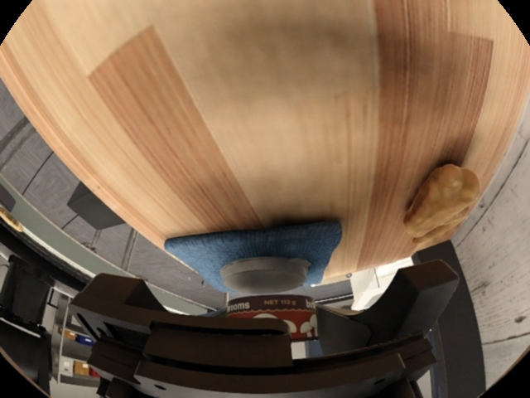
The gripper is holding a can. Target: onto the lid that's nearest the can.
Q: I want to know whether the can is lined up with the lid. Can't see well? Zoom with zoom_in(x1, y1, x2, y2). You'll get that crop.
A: zoom_in(170, 220, 320, 370)
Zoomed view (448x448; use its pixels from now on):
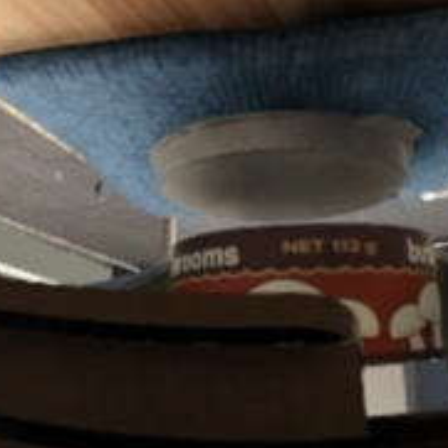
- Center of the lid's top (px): (282, 193)
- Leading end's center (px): (303, 253)
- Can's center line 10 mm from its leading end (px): (304, 291)
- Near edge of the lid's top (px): (278, 150)
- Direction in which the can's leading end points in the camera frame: [-0.02, -0.77, 0.64]
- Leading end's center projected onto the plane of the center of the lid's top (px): (300, 200)
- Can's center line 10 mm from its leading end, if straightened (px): (304, 290)

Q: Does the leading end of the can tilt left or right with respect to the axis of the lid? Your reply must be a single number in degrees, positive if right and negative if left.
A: 0.7

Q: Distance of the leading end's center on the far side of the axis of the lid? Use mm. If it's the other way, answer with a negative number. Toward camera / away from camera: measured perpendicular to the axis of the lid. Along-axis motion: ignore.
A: 7.3

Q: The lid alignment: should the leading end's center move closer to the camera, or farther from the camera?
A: Closer
